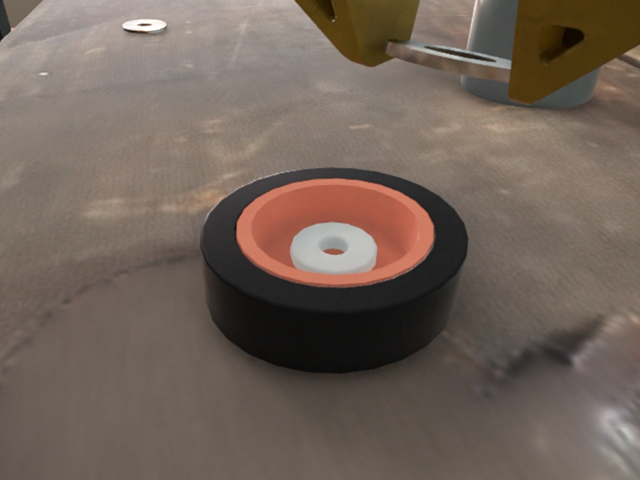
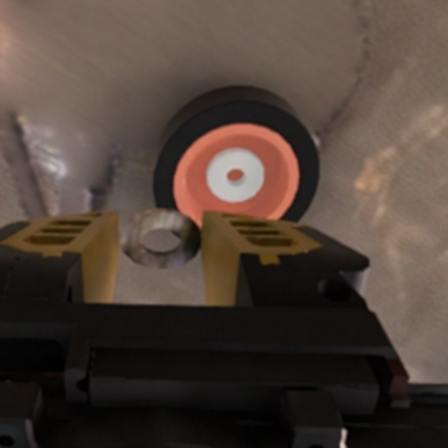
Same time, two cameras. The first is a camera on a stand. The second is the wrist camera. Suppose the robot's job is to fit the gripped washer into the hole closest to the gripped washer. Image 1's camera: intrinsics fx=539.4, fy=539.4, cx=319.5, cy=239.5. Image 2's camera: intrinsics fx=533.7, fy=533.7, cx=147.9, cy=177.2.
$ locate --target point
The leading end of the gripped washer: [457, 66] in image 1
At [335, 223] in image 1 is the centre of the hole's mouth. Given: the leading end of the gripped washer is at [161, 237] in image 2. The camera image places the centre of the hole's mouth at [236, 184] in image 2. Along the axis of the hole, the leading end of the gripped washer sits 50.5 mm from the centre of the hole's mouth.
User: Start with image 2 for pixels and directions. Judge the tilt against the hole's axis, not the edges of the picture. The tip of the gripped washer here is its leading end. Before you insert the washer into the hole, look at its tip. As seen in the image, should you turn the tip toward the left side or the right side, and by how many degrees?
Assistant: The left side, 2 degrees
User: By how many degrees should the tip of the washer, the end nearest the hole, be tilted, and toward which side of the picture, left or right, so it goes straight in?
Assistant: 2° to the left
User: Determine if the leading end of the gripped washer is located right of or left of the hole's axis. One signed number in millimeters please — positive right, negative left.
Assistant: -28.9
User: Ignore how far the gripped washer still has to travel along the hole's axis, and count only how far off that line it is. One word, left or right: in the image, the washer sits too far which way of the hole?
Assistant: left
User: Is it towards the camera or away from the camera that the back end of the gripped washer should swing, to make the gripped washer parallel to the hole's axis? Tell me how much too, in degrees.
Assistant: towards, 12 degrees
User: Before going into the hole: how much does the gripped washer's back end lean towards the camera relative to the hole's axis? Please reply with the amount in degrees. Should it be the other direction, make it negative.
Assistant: -12
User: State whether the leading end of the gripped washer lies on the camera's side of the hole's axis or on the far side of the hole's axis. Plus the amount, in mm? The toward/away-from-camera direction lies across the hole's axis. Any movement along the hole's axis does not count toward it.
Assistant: camera's side, 12.5 mm
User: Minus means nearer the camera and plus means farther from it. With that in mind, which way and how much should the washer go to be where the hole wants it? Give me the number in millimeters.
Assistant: +12.5 mm
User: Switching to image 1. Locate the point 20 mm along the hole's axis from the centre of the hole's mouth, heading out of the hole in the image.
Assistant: [339, 155]
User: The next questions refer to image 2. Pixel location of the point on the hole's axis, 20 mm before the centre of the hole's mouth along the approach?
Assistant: [242, 210]
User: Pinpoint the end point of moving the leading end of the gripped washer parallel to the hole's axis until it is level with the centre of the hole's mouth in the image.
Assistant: [162, 166]
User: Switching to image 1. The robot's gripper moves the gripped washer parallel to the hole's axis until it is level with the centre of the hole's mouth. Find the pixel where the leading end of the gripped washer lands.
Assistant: [417, 287]
